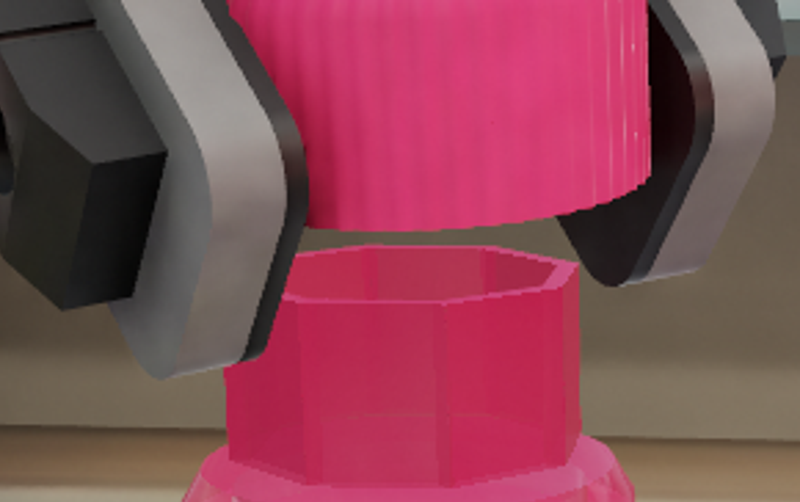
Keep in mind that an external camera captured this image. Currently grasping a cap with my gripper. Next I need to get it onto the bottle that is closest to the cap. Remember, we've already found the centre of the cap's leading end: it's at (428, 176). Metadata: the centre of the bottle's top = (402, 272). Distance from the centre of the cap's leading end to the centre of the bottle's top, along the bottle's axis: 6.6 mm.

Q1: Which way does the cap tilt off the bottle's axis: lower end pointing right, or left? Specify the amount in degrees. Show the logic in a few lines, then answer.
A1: Lower end at (428, 176)
10 mm back along its center line: (419, 27)
If it were straight, that would be at (423, 26)
The difference has a component of 5.0 px left
At about 15.02 px/mm, that's 5.0 / 15.02 = 0.3 mm
Its tail end leans asin(0.3 / 10) = 2° that way, so its lower end points right
=> 2° right
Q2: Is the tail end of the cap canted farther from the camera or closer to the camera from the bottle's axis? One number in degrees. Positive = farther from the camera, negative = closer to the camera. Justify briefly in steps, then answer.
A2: If it were straight, the cap would be seen about 82° from end-on
It's seen about 77° from end-on
Its tail end leans 82 - 77 = 5° closer to the camera, so its lower end points farther from the camera
=> -5
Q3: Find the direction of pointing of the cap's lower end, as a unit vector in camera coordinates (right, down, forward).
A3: [0.02, 0.92, 0.40]
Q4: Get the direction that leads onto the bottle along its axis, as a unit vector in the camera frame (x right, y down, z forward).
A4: [0.00, 0.95, 0.31]
